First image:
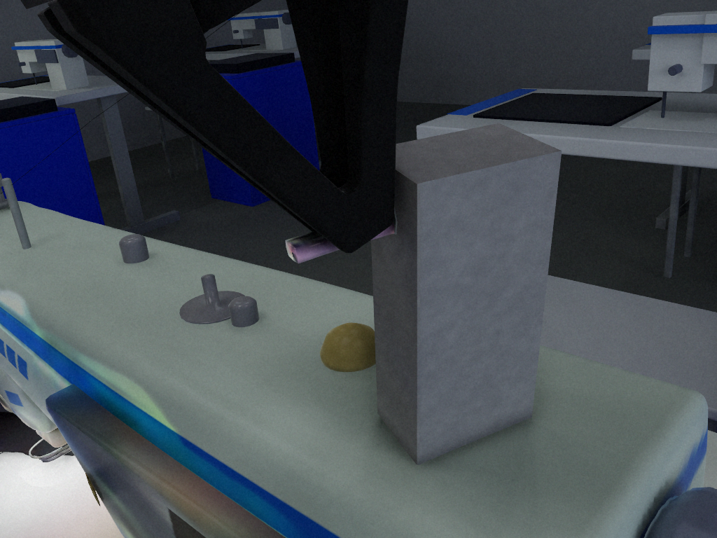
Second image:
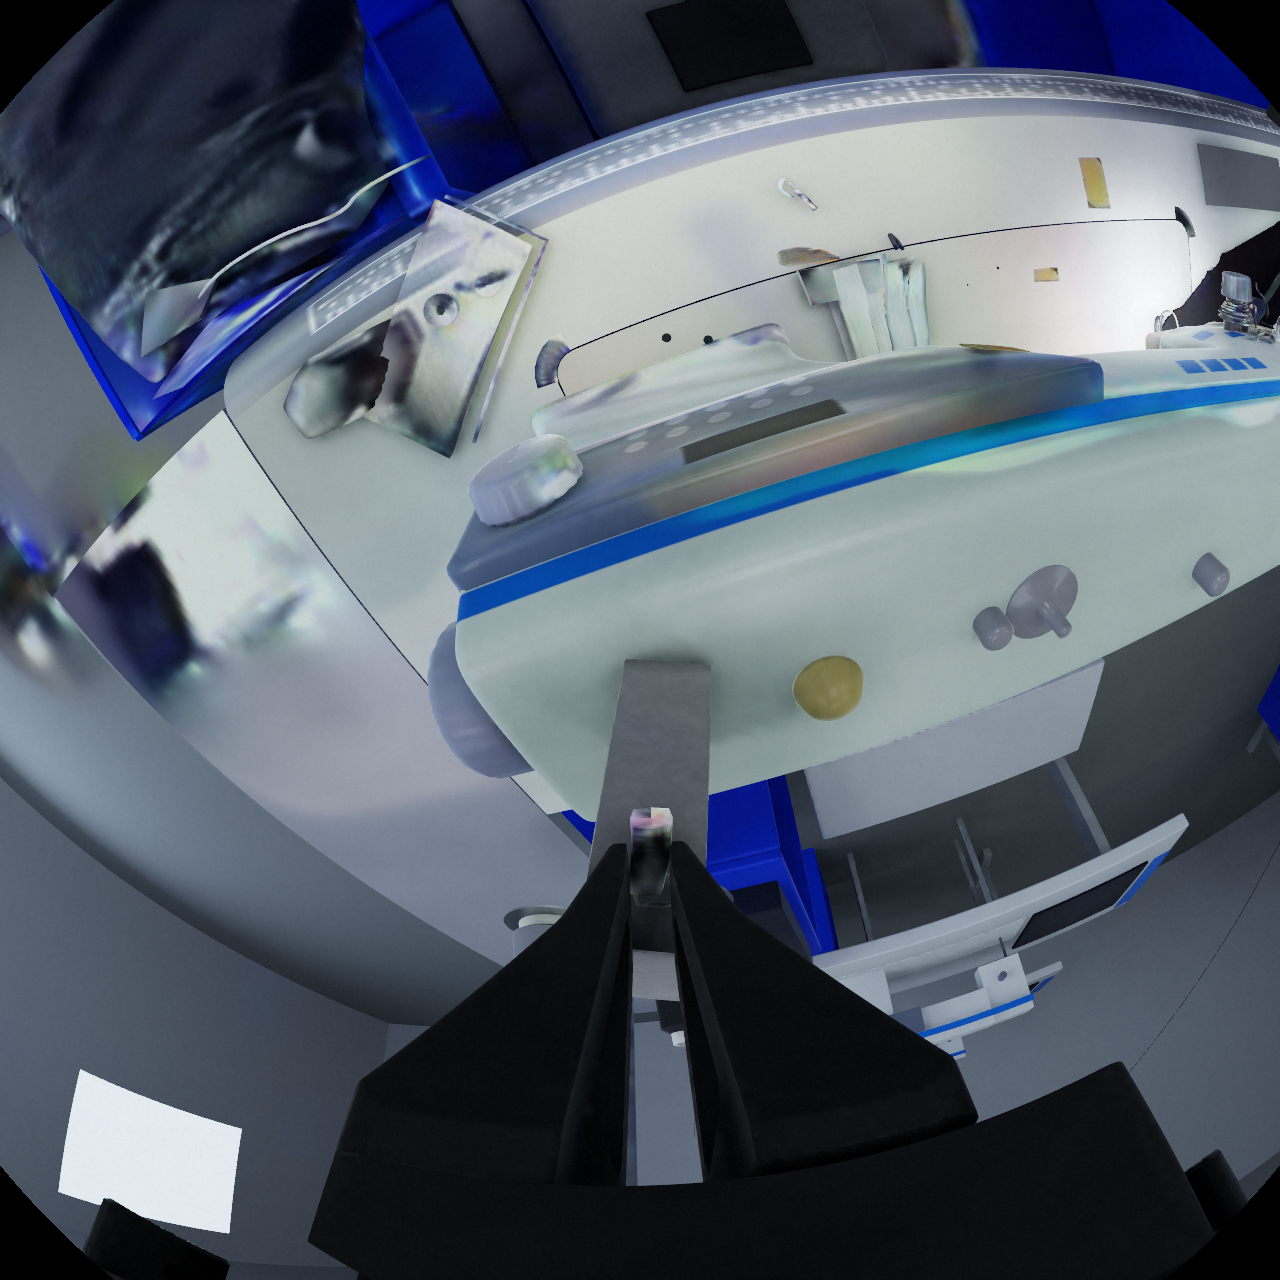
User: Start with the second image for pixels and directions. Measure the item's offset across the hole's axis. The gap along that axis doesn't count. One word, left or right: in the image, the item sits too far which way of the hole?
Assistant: left
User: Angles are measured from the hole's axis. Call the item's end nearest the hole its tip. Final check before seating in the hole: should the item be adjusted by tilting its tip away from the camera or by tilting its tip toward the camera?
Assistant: It should be adjusted by tilting its tip 3° away from the camera.
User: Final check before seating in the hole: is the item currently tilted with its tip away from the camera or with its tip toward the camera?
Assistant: It is tilted with its tip 3° toward the camera.
